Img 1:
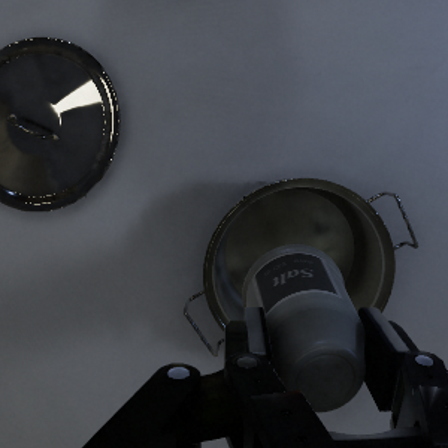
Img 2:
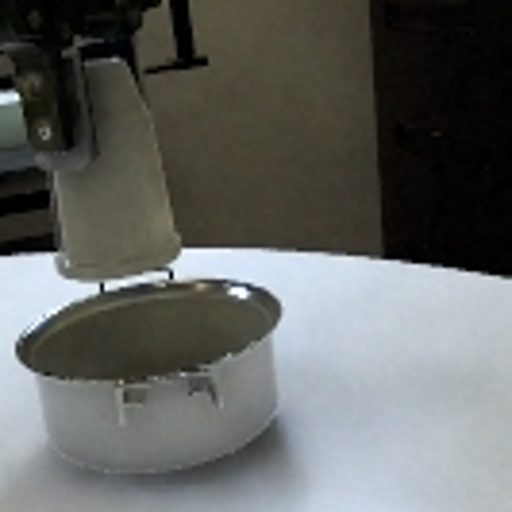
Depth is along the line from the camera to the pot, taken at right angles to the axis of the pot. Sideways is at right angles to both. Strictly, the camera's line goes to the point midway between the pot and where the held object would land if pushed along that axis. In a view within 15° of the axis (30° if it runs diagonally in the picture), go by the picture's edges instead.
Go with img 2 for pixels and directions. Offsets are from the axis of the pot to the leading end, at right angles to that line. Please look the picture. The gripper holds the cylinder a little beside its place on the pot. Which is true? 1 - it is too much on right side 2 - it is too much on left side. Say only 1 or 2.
2

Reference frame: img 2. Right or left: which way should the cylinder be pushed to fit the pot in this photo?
It should be pushed to the right.

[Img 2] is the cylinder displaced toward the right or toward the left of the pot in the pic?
toward the left

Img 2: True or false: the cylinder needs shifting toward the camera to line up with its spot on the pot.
False

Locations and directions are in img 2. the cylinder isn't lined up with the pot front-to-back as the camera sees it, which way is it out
forward, toward the camera

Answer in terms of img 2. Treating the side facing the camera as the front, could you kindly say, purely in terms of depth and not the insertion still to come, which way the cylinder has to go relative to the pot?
Toward the back
